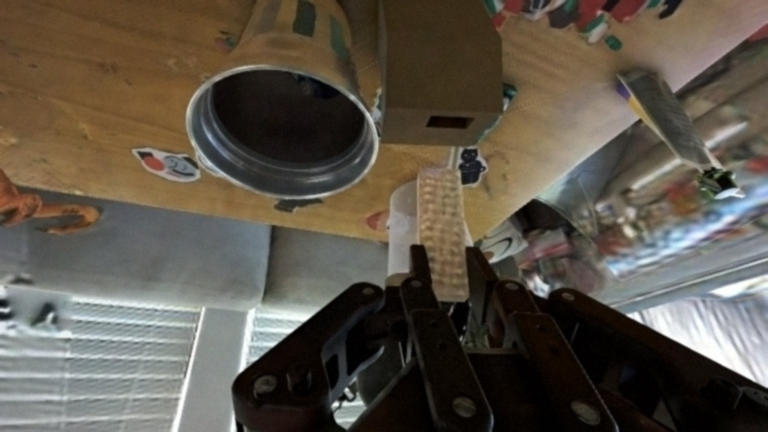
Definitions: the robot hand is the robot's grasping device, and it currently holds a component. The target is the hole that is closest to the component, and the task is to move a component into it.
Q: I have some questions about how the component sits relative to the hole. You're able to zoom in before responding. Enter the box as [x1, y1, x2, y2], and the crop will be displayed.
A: [340, 80, 580, 320]
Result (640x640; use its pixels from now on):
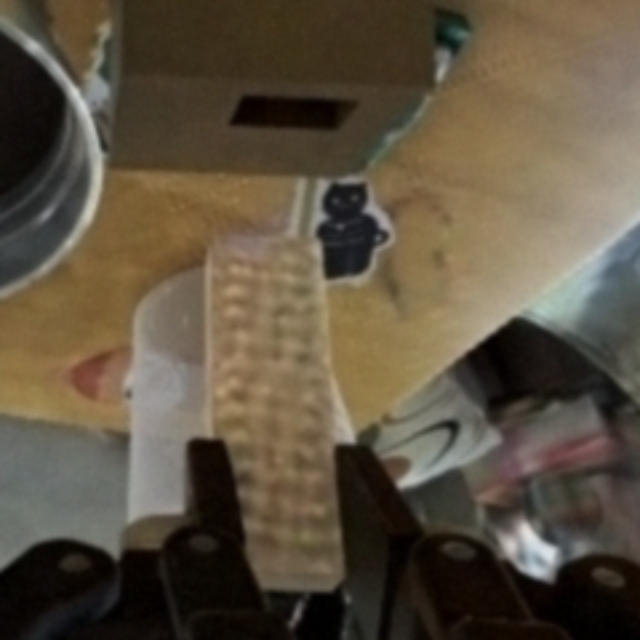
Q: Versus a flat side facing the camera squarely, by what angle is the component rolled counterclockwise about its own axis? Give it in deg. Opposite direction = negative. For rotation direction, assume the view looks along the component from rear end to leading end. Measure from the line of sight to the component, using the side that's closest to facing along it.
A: -9
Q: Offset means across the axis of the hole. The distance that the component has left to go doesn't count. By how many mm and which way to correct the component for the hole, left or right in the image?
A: 7.1 mm right
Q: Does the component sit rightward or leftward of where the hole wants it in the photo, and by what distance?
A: Leftward, 7.1 mm
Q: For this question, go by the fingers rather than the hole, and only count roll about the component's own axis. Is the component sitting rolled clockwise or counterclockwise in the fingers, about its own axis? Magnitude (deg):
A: 1° counterclockwise
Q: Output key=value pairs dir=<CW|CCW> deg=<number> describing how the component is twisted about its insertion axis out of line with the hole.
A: dir=CCW deg=5
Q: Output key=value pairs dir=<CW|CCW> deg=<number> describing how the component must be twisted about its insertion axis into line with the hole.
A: dir=CW deg=5
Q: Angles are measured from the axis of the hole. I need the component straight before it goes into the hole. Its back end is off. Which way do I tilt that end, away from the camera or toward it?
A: Away from the camera.
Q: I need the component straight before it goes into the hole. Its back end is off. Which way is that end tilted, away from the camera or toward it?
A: Toward the camera.
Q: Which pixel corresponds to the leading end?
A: (261, 253)
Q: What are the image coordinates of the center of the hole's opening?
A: (292, 113)
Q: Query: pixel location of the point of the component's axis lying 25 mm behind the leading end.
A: (265, 350)
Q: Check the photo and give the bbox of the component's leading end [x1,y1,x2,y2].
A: [205, 233, 321, 272]
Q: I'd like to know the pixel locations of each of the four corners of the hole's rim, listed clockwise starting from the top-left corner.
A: (242, 95), (361, 100), (337, 130), (227, 125)
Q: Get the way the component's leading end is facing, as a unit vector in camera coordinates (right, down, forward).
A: [0.04, -0.89, 0.45]
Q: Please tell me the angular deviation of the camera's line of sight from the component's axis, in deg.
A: 56
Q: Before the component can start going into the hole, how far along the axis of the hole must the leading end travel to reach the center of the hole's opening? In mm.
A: 32.8 mm
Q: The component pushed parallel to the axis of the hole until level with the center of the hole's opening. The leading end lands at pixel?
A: (261, 116)
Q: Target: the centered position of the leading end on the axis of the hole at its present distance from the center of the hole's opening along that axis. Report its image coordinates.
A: (292, 252)
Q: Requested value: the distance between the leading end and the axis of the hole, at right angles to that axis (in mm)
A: 7.1
